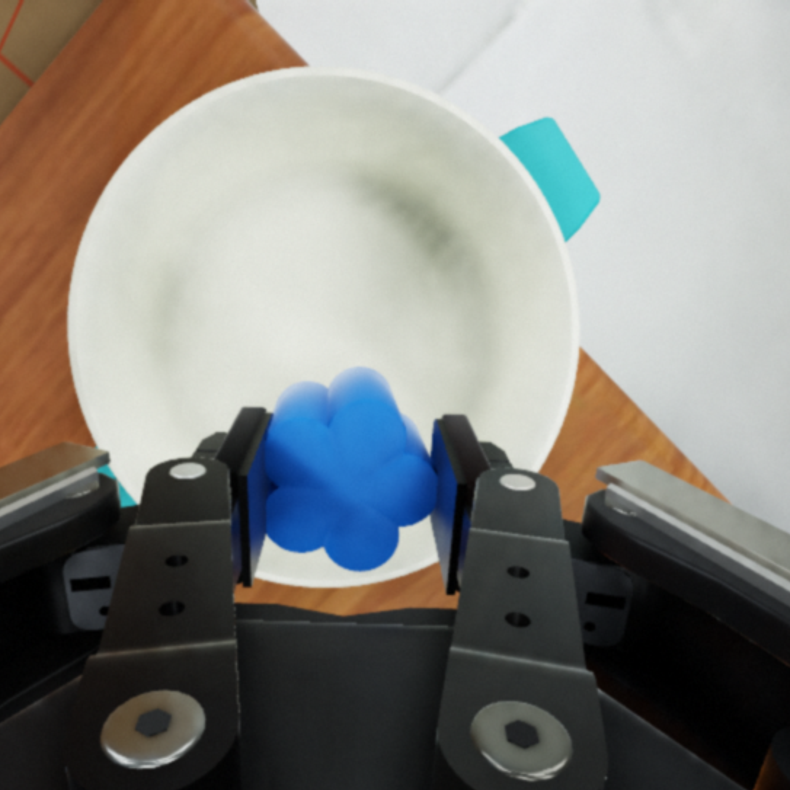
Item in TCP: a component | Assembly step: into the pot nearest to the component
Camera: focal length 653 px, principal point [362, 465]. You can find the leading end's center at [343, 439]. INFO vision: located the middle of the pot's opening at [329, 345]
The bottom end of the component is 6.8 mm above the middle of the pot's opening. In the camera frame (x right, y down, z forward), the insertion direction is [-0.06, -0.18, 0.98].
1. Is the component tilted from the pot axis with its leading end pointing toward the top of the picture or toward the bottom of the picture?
up
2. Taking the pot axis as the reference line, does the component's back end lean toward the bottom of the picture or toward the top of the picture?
down
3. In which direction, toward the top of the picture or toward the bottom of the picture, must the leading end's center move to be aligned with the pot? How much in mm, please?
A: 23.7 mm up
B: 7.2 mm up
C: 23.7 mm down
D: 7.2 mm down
A
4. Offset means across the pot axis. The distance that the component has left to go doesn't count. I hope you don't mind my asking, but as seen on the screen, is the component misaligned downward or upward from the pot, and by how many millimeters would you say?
Downward, 23.7 mm
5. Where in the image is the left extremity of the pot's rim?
[77, 345]
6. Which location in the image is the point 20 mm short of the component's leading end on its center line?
[345, 465]
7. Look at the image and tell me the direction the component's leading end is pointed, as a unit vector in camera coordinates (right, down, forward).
[-0.04, -0.33, 0.94]
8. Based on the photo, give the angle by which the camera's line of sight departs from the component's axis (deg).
17°
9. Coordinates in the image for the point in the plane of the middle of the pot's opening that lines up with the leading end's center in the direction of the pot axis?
[342, 435]
